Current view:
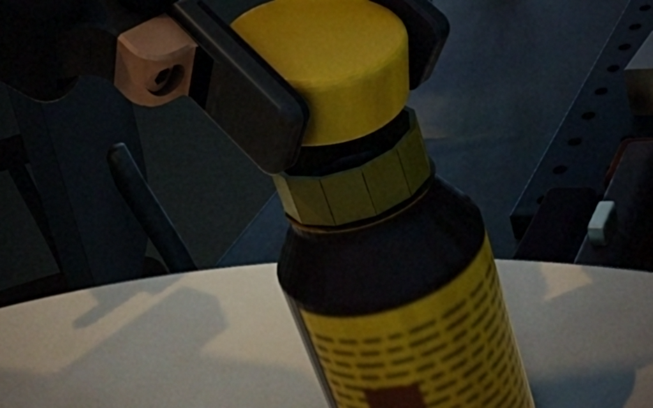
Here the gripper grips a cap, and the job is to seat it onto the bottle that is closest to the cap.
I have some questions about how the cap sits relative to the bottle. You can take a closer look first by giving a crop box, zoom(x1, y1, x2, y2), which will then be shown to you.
zoom(130, 0, 480, 350)
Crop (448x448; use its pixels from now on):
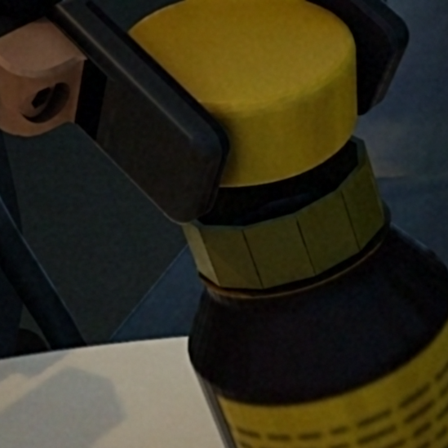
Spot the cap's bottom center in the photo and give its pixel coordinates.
(240, 124)
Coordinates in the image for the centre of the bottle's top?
(270, 176)
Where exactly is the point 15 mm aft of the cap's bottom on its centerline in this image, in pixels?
(233, 51)
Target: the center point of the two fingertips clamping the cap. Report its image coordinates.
(307, 135)
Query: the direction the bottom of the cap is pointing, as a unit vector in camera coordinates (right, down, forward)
[0.07, 0.78, 0.62]
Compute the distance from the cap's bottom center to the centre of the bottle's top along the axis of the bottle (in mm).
10.3 mm
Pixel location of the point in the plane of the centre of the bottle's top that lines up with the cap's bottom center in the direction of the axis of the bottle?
(257, 174)
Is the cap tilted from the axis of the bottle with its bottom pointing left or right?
left
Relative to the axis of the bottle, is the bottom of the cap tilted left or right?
left
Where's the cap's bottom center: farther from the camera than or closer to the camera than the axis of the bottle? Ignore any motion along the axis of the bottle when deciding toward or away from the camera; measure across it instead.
farther
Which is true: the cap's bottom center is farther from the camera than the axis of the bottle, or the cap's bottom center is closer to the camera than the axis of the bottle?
farther
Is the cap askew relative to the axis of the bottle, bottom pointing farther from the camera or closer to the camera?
farther
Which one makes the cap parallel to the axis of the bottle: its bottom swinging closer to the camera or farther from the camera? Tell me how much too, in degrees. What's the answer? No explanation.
closer, 10.9°
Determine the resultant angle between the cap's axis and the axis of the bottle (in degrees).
16.0°
